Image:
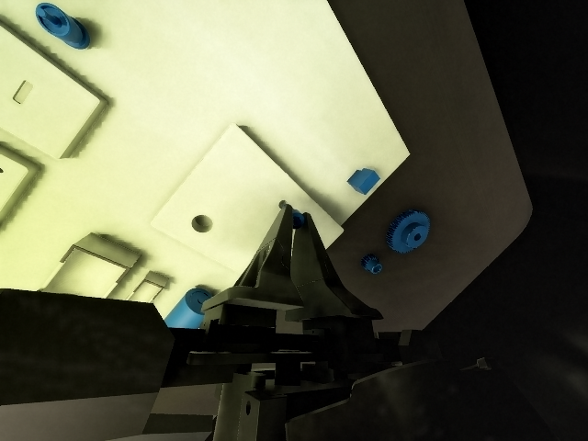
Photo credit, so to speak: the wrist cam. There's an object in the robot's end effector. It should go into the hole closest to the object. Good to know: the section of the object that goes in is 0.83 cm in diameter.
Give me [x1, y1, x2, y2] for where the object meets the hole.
[230, 160, 330, 260]
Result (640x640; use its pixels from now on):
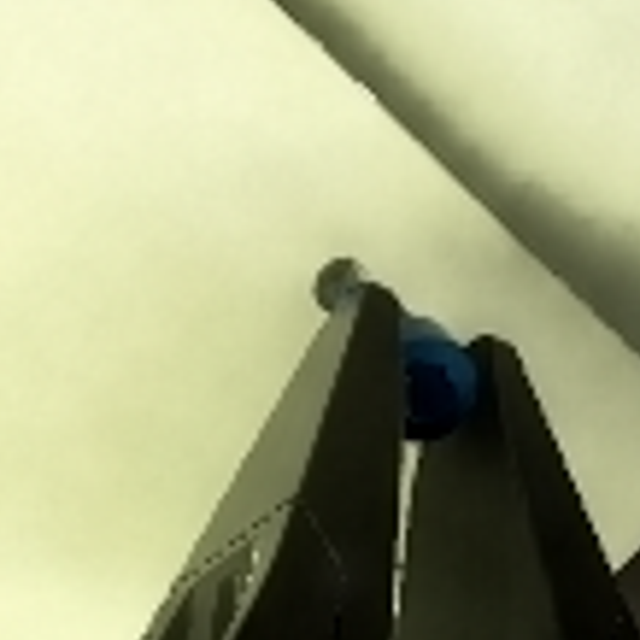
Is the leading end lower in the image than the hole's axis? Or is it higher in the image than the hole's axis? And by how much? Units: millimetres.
4 mm higher
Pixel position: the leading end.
[365, 310]
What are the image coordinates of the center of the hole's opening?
[344, 287]
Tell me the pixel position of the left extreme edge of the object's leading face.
[333, 313]
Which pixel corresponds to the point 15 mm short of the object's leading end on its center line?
[393, 350]
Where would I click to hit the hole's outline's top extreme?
[344, 258]
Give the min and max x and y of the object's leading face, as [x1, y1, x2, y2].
[334, 279, 396, 339]
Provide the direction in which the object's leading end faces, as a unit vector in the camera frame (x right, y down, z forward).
[-0.26, -0.38, 0.89]
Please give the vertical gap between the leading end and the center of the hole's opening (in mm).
20
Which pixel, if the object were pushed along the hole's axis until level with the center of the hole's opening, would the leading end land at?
[331, 264]
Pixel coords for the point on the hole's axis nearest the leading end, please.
[380, 335]
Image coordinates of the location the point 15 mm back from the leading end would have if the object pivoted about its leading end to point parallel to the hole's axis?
[396, 351]
